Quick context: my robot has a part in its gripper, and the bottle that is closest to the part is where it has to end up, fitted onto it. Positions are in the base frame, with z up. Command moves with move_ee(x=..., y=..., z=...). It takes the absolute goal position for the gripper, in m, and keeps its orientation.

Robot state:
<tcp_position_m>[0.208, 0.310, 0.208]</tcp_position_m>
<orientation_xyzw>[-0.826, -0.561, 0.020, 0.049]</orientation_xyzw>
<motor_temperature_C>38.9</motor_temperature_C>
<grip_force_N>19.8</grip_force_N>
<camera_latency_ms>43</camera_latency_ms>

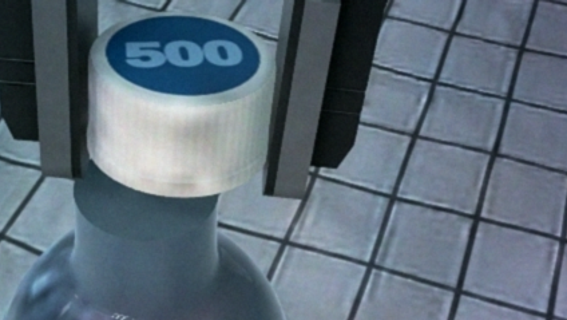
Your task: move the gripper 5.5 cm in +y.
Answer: move_ee(x=0.208, y=0.365, z=0.208)
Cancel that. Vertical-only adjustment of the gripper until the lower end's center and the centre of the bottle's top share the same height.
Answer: move_ee(x=0.208, y=0.310, z=0.202)
